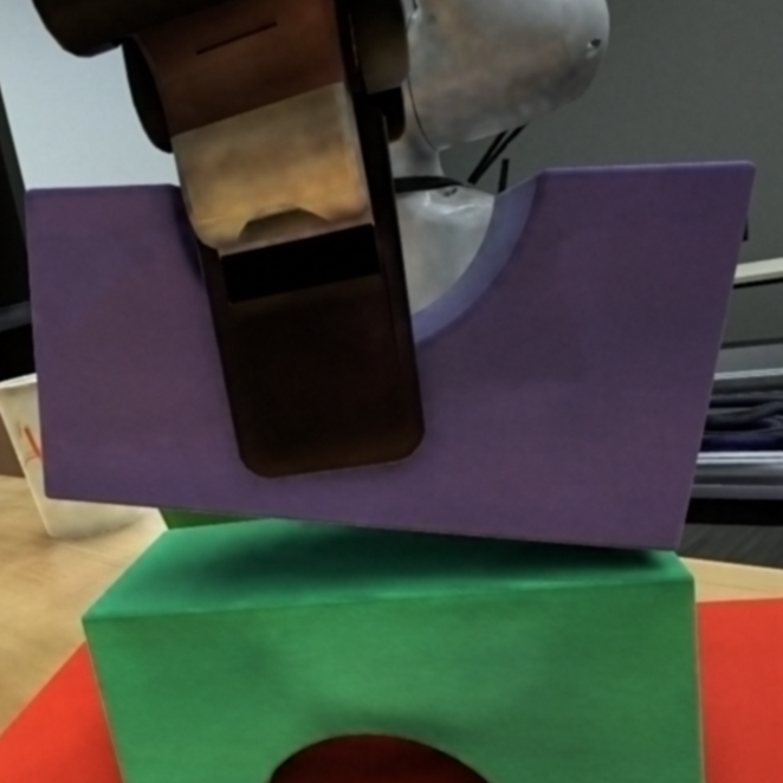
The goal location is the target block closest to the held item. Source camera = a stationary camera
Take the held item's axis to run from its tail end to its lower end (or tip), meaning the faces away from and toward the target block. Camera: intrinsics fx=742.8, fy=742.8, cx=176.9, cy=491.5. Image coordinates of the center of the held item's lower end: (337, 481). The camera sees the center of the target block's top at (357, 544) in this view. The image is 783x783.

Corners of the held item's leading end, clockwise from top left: (41, 501), (130, 436), (595, 463), (681, 555)
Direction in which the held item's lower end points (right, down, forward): [0.01, 0.95, 0.31]
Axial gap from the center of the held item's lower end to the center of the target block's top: 9.7 mm
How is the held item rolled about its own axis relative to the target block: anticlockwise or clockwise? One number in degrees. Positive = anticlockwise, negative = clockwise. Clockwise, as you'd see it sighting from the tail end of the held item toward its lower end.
2
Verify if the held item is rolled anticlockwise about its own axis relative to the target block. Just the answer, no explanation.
Yes
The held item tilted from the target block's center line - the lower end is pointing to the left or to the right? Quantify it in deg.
Left, 12°
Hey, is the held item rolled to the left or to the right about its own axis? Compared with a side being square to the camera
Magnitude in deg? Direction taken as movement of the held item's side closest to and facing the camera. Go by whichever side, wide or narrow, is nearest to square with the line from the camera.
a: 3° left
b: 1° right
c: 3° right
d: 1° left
a
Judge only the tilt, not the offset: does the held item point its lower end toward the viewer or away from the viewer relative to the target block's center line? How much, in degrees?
Away, 2°
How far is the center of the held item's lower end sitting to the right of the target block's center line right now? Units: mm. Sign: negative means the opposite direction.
-1.5
